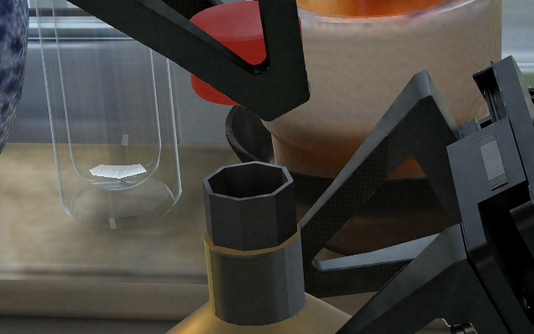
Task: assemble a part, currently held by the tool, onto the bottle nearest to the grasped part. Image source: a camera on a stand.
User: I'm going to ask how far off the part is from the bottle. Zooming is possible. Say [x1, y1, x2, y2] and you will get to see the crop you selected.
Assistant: [80, 0, 400, 320]
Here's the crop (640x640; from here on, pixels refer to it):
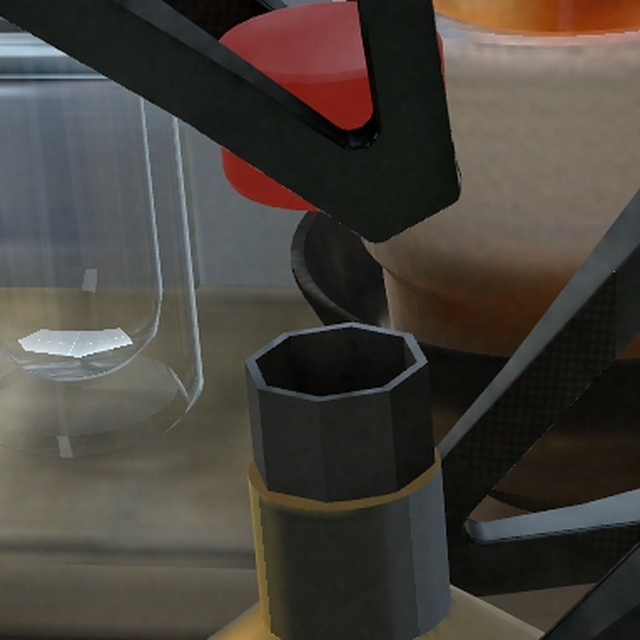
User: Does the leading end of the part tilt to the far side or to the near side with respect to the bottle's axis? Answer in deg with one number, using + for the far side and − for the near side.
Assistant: 1
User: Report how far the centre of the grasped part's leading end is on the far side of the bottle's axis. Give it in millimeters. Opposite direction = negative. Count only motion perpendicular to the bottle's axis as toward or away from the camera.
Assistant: -0.1
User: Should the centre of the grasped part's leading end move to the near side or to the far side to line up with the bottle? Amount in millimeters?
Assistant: 0.1 mm to the far side
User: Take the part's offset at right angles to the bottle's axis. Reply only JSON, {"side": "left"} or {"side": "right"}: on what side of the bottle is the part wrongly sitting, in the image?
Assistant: {"side": "right"}
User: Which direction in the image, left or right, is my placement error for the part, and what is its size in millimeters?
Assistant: Right, 2.5 mm
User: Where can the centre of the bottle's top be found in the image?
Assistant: [335, 361]
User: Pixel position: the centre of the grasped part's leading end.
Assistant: [337, 170]
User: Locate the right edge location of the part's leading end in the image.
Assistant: [449, 160]
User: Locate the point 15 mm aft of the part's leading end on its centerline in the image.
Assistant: [328, 71]
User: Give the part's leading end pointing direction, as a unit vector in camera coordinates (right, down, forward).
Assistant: [0.08, 0.90, 0.42]
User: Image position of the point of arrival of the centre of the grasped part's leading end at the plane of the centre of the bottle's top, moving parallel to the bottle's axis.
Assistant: [353, 359]
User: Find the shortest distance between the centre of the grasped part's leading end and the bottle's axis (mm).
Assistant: 2.5
